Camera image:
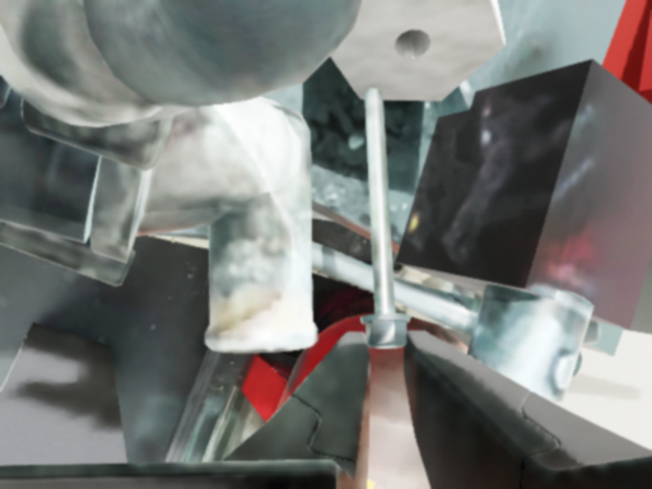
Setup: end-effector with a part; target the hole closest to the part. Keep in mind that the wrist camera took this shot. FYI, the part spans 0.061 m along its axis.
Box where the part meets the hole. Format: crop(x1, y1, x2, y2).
crop(230, 0, 460, 230)
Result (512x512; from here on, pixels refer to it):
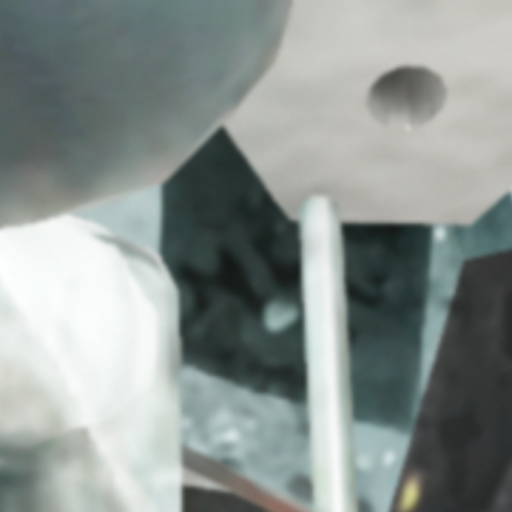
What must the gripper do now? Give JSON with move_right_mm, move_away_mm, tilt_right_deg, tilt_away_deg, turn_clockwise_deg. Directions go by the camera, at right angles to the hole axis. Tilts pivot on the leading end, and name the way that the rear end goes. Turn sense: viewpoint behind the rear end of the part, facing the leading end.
{"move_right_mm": 9.9, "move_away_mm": -3.4, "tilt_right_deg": -1, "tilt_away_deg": -10, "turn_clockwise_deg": 0}
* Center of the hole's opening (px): [406, 98]
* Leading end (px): [319, 204]
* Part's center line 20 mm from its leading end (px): [328, 372]
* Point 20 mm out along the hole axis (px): [417, 240]
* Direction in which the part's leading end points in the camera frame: [-0.02, -0.96, 0.28]
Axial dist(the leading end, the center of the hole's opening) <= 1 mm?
No
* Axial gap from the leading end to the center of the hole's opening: 11 mm
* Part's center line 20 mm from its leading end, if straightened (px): [324, 355]
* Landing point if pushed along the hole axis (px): [317, 132]
